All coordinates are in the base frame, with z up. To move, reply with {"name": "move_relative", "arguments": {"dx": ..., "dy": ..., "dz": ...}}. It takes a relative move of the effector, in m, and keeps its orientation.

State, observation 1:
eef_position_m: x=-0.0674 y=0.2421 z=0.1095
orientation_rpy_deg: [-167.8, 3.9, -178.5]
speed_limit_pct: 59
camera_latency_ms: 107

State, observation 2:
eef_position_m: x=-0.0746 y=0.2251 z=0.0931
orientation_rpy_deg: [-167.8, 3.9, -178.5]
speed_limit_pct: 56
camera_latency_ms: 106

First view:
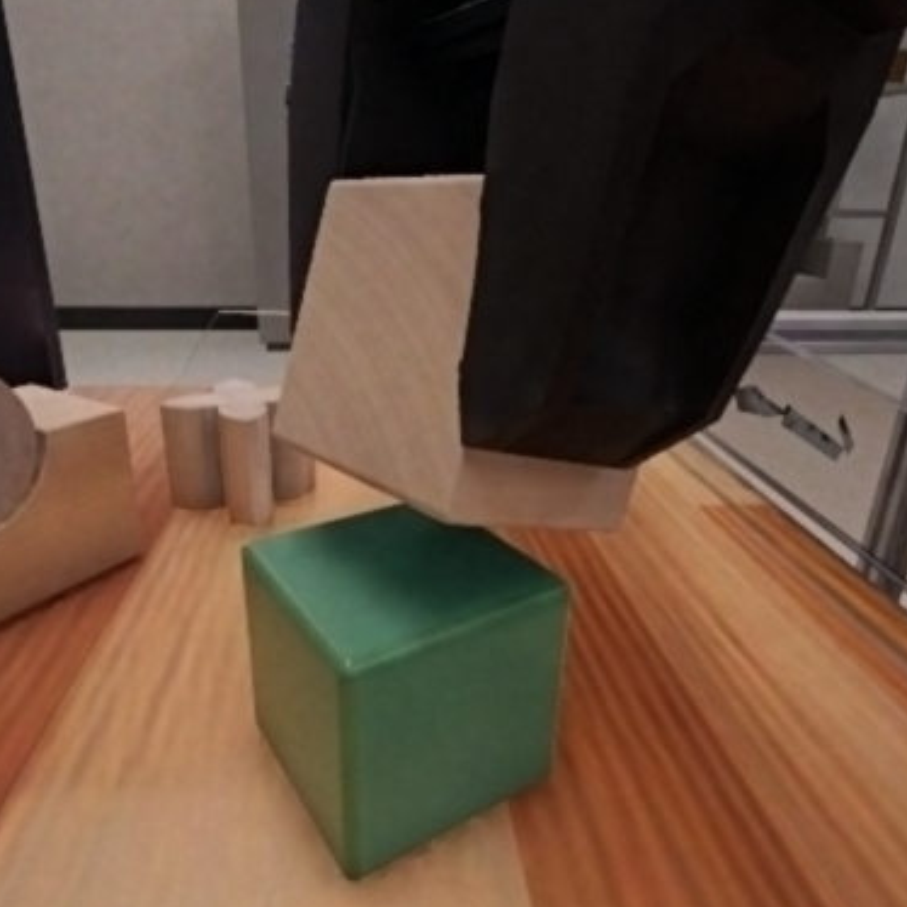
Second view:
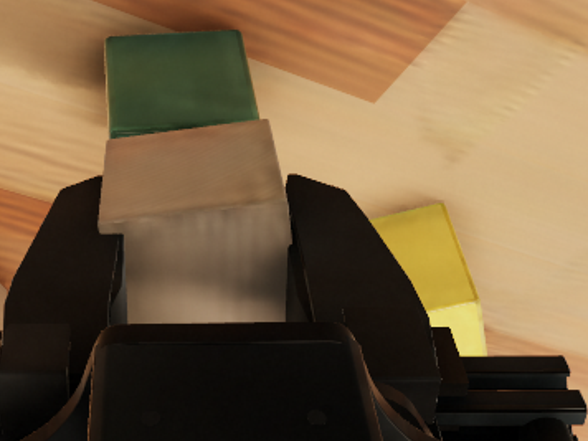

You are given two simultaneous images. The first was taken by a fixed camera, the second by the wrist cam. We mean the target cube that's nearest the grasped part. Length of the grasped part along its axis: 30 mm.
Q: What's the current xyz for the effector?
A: x=-0.0746 y=0.2251 z=0.0931

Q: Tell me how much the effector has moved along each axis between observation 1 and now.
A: x=-0.0072 y=-0.0170 z=-0.0164

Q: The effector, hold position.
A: {"name": "move_relative", "arguments": {"dx": 0.0000, "dy": 0.0000, "dz": 0.0000}}

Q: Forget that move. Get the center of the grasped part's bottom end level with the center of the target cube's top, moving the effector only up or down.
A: {"name": "move_relative", "arguments": {"dx": 0.0000, "dy": 0.0000, "dz": -0.0088}}
